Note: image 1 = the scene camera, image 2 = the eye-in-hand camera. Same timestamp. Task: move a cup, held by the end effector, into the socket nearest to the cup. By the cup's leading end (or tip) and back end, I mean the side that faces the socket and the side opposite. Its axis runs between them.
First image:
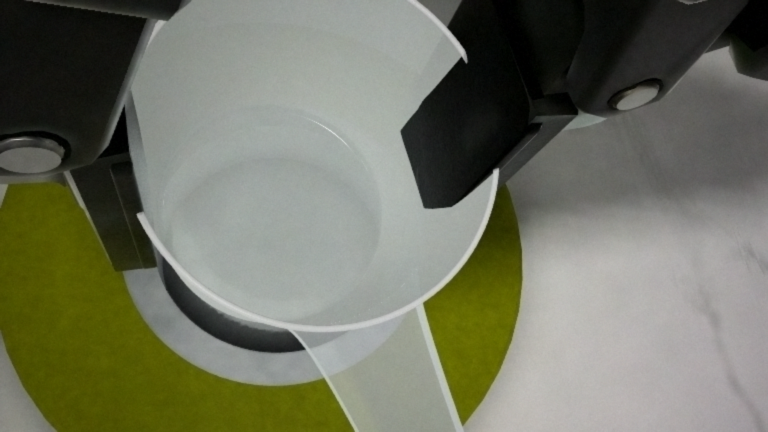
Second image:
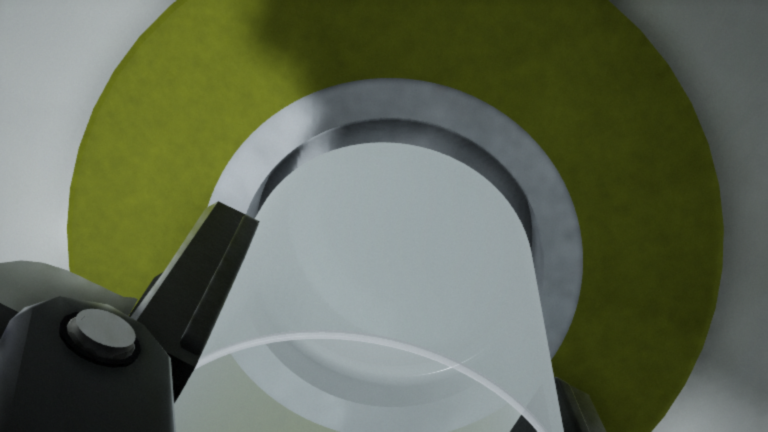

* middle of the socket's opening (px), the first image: [280, 231]
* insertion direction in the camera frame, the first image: [-0.20, 0.37, 0.91]
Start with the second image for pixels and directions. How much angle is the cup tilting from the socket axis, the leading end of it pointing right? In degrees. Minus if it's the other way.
2.2
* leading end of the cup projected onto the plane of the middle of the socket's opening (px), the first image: [273, 222]
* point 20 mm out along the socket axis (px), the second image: [384, 320]
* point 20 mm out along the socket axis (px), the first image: [285, 190]
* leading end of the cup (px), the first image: [274, 211]
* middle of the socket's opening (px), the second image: [389, 270]
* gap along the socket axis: 5.9 mm
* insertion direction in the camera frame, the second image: [0.04, -0.28, 0.96]
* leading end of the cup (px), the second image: [389, 269]
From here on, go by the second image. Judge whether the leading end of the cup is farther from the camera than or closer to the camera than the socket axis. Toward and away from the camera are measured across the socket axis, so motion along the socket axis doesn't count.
closer
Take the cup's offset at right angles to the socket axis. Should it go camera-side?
No.
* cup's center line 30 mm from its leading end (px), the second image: [366, 400]
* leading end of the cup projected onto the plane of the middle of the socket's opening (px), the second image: [390, 256]
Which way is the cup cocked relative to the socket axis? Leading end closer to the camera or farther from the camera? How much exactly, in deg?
closer, 12.2°
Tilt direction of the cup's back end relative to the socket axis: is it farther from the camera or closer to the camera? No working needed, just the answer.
farther
